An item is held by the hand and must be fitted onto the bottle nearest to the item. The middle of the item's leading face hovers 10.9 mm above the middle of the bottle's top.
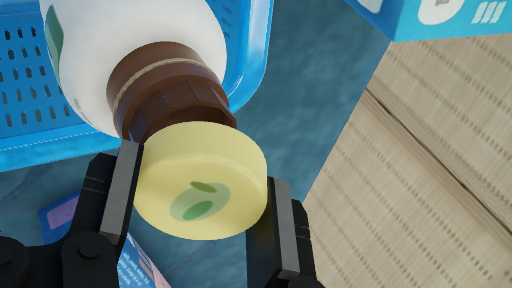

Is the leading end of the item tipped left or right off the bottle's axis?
Right

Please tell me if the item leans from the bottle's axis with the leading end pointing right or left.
Right

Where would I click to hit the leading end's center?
(202, 165)

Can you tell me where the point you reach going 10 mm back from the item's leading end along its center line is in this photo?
(200, 190)

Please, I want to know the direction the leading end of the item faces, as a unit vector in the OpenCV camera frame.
[0.00, -0.71, 0.70]

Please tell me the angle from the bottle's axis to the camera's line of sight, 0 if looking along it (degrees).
44.5°

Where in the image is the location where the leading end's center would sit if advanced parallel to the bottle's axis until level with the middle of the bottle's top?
(191, 144)
